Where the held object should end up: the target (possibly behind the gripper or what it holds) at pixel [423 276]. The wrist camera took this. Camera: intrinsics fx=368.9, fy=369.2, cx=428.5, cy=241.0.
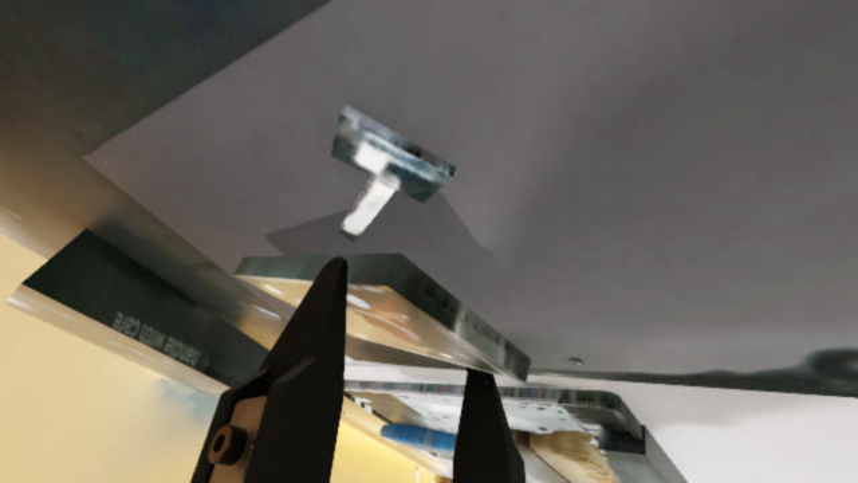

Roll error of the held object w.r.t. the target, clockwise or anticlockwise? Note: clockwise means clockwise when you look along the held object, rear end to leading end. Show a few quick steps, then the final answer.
Across its leading end, its midline runs from (293, 251) to (429, 336)
Matched to the target, that would run from (298, 252) to (424, 335)
So it's rolled about 4° anticlockwise
Final answer: anticlockwise

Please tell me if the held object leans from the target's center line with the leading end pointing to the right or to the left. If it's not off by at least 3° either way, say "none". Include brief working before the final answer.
Leading end at (372, 301)
10 mm back along its center line: (361, 328)
If it were straight, that would be at (361, 326)
The difference has a component of 0.1 px to the left
At about 2.9 px/mm, that's 0.1 / 2.9 = 0.0 mm
Its rear end leans asin(0.0 / 10) = 0° that way
Final answer: none

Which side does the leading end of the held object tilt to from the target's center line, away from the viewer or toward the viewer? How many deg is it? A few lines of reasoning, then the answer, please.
Leading end at (372, 301)
10 mm back along its center line: (361, 328)
If it were straight, that would be at (361, 326)
The difference has a component of 2.4 px away from the viewer
At about 1.07 px/mm, that's 2.4 / 1.07 = 2.2 mm
Its rear end leans asin(2.2 / 10) = 13° that way, so its leading end points toward the viewer
Final answer: 13° toward

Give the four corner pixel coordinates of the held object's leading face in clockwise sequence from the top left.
(232, 250), (402, 254), (531, 359), (360, 322)

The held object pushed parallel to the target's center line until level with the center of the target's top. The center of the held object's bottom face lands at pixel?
(389, 264)
